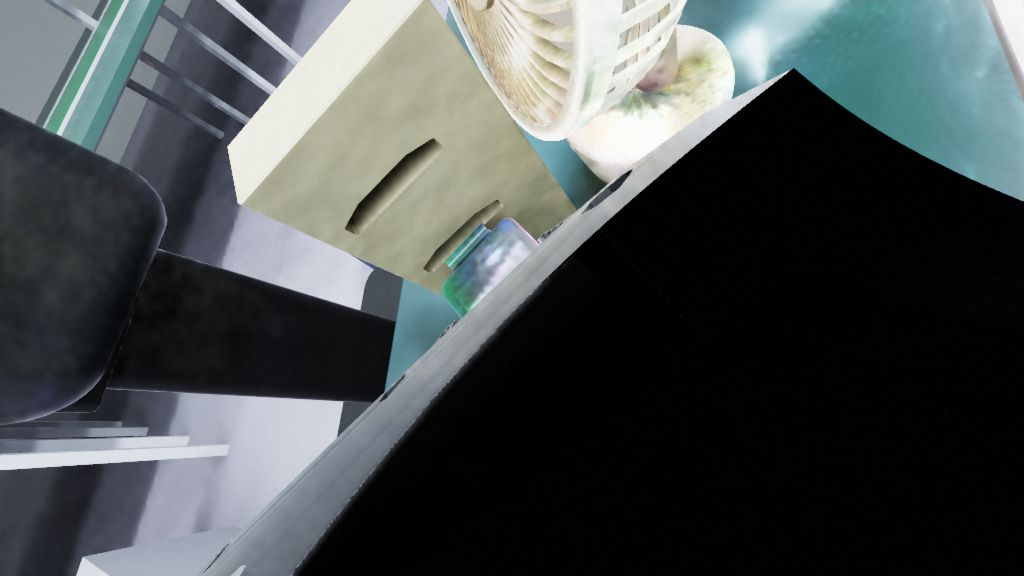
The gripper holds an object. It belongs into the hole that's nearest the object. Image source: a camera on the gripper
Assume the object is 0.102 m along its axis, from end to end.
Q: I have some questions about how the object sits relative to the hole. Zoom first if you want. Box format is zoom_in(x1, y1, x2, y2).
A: zoom_in(370, 130, 550, 310)
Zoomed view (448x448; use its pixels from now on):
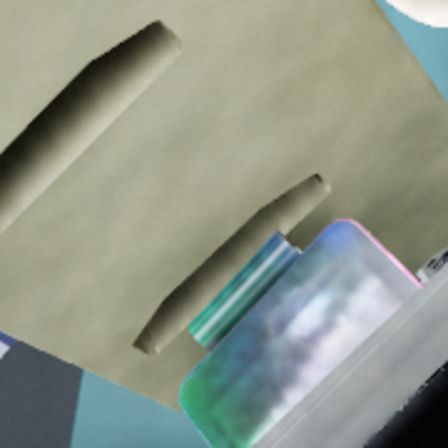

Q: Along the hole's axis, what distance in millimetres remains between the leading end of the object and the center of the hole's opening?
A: 5.0 mm

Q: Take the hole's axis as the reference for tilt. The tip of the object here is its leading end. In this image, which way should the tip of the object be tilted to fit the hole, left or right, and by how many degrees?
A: Right, 6 degrees

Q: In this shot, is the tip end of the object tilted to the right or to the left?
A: It's tilted to the left.

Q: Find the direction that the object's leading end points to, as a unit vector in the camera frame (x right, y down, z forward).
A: [-0.59, -0.66, 0.47]

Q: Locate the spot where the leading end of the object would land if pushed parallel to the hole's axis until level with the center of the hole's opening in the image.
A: (226, 264)

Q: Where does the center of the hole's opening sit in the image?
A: (226, 265)

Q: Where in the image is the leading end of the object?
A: (237, 280)

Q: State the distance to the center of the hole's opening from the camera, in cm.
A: 19.5 cm

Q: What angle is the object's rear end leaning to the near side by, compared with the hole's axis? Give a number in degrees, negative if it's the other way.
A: -3
